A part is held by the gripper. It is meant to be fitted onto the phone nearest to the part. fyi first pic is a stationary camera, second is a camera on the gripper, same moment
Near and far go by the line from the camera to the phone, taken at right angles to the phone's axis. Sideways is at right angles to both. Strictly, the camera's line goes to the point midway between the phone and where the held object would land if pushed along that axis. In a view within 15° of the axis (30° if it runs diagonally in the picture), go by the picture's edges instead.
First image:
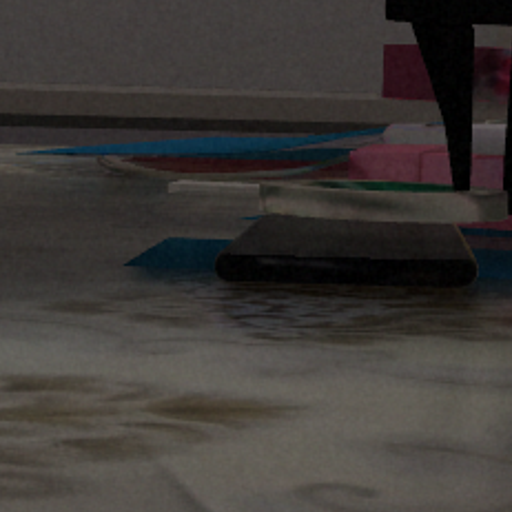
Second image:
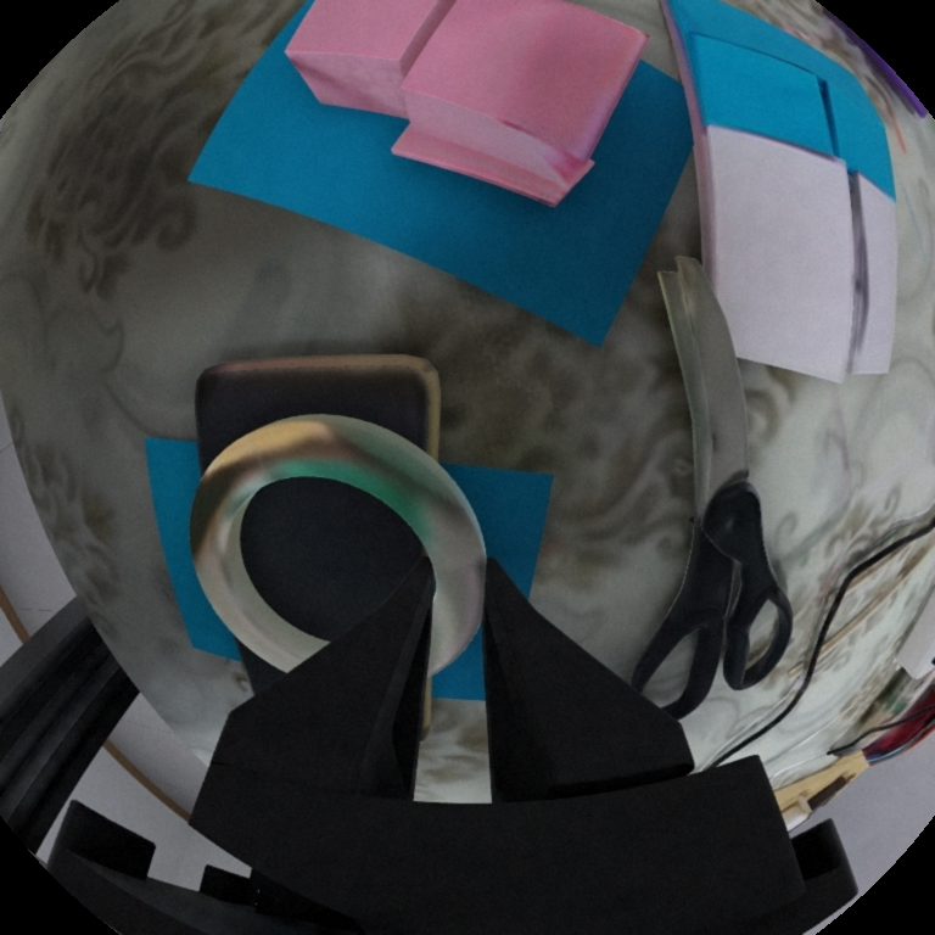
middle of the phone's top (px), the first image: [351, 233]
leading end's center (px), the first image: [383, 212]
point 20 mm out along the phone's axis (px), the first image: [353, 178]
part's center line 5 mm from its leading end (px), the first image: [383, 199]
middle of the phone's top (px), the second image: [313, 605]
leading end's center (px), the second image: [332, 566]
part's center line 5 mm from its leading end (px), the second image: [328, 575]
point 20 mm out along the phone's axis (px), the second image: [294, 643]
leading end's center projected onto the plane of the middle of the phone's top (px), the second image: [338, 556]
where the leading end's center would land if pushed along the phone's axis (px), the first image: [382, 229]
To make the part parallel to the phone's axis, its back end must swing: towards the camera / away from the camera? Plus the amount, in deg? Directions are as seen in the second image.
away, 1°
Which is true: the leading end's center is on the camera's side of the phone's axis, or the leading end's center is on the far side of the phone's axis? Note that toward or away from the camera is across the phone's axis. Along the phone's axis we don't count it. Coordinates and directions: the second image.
camera's side
